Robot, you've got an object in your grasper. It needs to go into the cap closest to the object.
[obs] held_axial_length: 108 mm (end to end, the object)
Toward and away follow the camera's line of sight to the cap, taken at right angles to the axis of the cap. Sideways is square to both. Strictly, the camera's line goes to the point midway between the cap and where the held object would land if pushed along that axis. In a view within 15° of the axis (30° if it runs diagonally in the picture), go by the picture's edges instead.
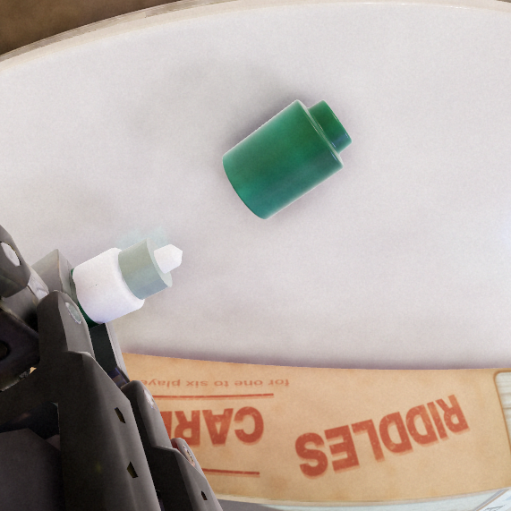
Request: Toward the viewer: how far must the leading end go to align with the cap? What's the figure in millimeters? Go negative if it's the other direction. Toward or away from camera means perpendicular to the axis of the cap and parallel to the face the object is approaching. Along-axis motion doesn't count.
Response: -3.6
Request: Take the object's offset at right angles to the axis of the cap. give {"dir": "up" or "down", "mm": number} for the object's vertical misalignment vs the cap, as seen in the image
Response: {"dir": "down", "mm": 4.4}
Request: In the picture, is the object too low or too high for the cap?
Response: It's too low in the picture.
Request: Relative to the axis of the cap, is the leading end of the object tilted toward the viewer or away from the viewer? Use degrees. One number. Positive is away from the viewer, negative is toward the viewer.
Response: +20
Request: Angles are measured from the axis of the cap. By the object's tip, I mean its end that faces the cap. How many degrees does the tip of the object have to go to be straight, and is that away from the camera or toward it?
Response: 20°, toward the camera
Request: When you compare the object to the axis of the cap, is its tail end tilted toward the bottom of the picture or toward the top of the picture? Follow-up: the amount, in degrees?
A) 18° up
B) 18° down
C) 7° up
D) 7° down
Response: C
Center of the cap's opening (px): (245, 186)
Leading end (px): (182, 251)
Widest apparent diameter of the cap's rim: 72 px
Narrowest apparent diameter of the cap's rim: 20 px
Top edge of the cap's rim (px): (225, 157)
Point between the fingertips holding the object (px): (58, 299)
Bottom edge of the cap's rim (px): (265, 217)
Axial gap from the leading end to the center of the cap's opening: 22.9 mm
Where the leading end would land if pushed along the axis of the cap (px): (252, 205)
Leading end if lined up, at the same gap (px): (178, 233)
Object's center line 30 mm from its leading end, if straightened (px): (109, 296)
